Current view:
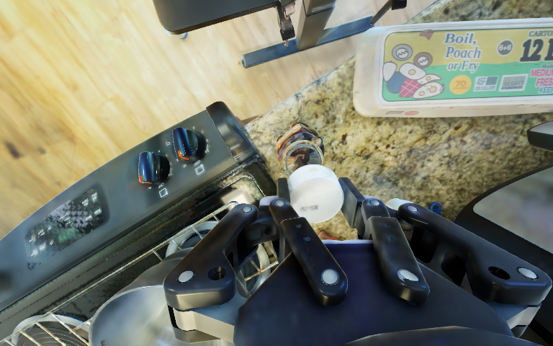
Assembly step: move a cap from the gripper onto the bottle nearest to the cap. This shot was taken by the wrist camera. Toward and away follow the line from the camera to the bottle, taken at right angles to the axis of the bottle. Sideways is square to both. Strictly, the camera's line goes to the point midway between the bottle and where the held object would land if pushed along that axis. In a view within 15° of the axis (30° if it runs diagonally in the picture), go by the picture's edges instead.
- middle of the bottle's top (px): (304, 164)
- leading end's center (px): (311, 187)
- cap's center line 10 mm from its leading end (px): (313, 194)
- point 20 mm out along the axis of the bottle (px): (306, 169)
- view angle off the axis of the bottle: 15.2 degrees
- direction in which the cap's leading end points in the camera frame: [-0.02, -0.46, 0.89]
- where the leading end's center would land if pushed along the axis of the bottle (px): (306, 173)
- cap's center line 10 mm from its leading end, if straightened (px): (313, 192)
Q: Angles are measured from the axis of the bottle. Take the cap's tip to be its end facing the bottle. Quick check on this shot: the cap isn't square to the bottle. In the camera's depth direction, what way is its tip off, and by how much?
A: Toward the camera, 11.0°
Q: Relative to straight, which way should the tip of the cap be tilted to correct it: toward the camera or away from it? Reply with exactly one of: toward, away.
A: away
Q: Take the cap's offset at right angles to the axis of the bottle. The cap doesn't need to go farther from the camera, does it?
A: No, it doesn't.
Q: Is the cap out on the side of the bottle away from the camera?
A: Yes
